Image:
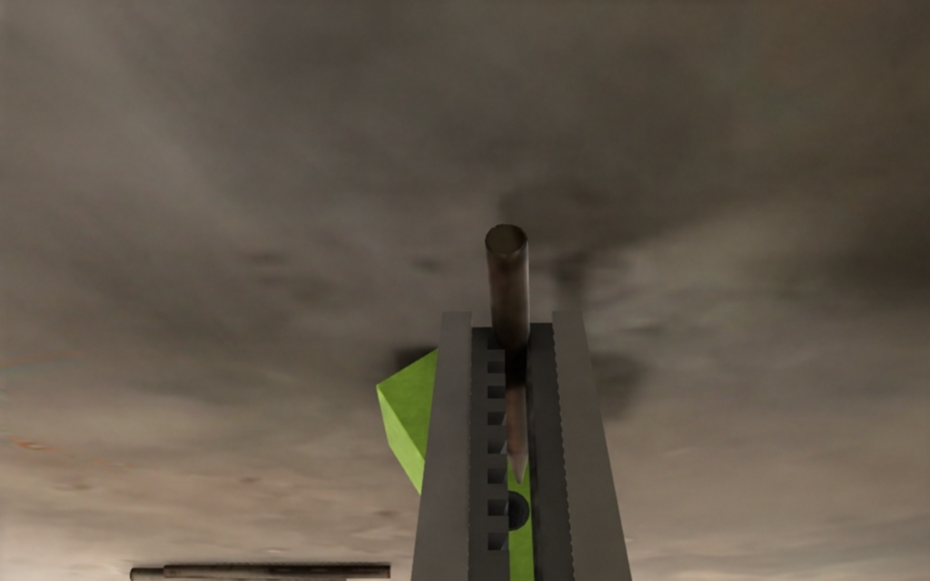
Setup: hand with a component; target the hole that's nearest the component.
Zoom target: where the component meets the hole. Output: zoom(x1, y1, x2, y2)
zoom(420, 360, 600, 540)
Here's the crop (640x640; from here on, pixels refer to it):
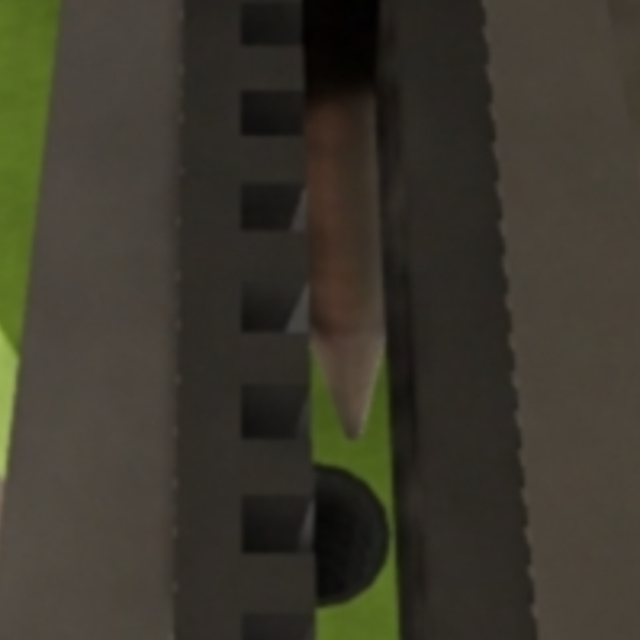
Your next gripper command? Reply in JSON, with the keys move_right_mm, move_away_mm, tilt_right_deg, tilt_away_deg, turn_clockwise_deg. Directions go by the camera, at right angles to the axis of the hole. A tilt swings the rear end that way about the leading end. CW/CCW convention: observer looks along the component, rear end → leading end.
{"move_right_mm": -0.8, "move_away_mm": -3.8, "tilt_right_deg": 5, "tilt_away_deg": -5, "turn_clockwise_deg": 0}
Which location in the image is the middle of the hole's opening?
(318, 534)
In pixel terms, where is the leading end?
(352, 432)
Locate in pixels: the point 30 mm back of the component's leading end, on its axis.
(336, 123)
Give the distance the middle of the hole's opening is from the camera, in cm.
16.1 cm
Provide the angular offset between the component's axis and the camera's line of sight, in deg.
22°
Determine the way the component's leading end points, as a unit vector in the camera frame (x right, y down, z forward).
[0.07, 0.54, 0.84]
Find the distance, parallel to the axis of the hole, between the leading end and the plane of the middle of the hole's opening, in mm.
Unclear when looking along the axis: roughly 0 to 13 mm. A look from the side would settle it.
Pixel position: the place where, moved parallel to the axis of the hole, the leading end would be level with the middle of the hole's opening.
(348, 456)
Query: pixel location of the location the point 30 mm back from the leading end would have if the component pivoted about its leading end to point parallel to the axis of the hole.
(391, 197)
